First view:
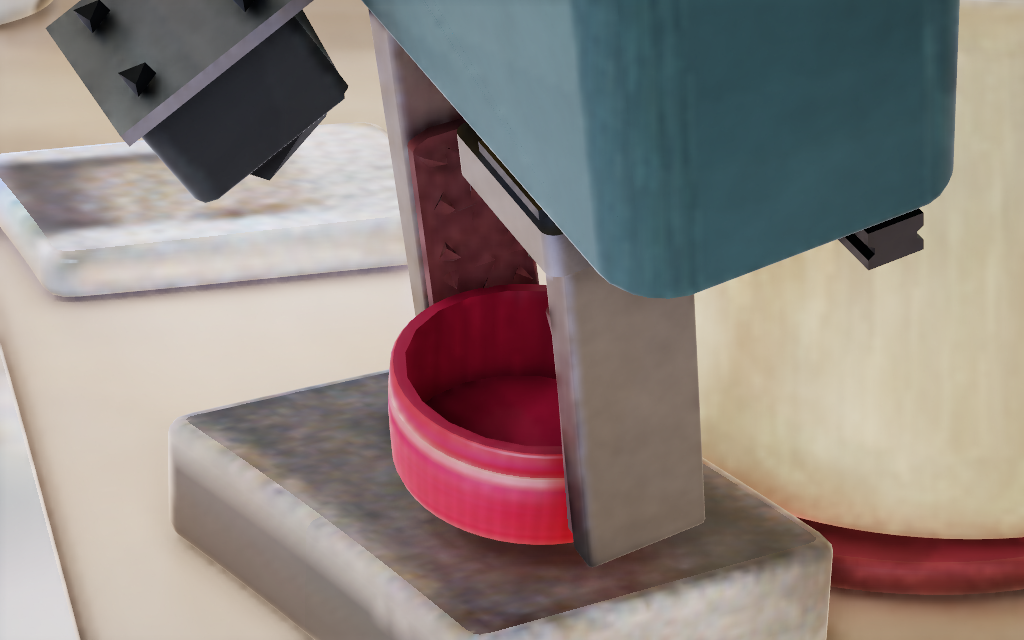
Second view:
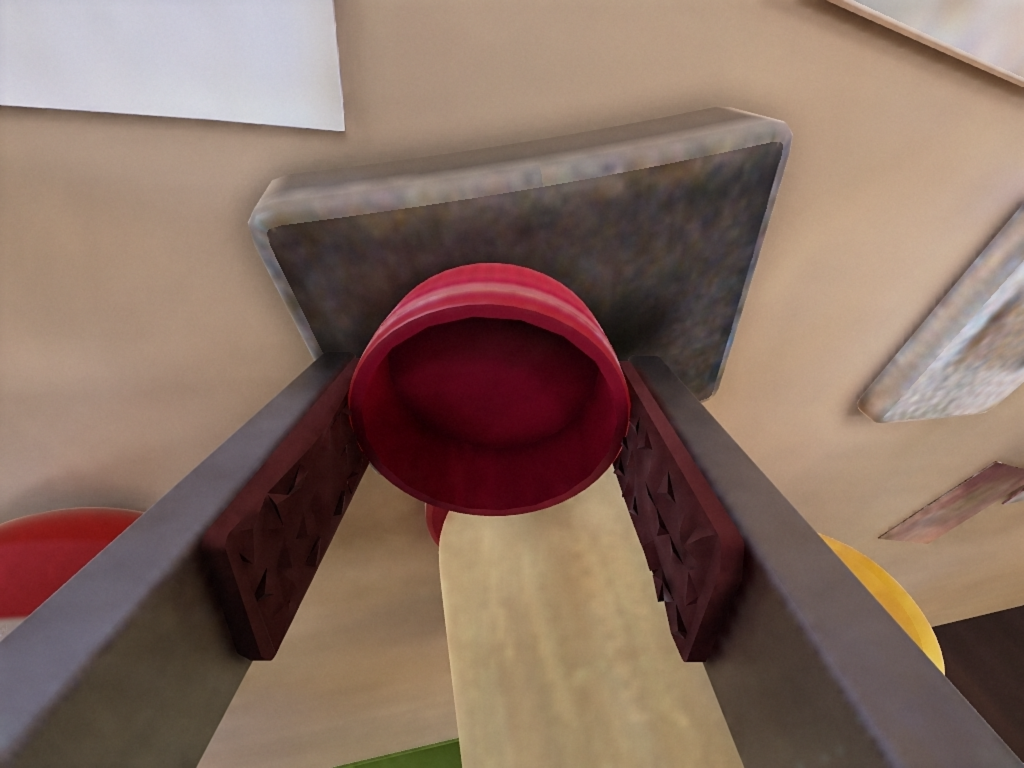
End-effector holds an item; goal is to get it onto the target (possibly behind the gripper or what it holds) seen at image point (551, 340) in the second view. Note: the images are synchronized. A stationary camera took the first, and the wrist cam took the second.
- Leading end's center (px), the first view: (529, 463)
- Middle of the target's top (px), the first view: (493, 473)
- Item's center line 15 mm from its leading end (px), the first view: (536, 378)
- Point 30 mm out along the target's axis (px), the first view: (499, 282)
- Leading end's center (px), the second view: (494, 365)
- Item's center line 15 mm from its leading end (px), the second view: (490, 420)
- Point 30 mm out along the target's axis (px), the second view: (610, 453)
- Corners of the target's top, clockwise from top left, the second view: (239, 217), (806, 121), (717, 405), (378, 487)
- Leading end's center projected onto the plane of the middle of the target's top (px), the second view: (487, 343)
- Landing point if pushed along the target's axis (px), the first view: (527, 508)
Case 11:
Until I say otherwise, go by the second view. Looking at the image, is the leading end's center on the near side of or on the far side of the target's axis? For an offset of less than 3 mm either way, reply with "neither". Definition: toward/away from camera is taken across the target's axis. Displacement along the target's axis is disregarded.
Near side
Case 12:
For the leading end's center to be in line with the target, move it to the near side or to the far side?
Far side
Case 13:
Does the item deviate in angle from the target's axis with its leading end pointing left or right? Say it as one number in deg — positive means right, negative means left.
10.8
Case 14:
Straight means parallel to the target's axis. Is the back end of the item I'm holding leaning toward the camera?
Yes.
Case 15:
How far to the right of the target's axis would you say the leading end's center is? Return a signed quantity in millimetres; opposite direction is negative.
-11.7
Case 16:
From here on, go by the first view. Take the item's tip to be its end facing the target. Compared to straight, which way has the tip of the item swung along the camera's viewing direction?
Away from the camera
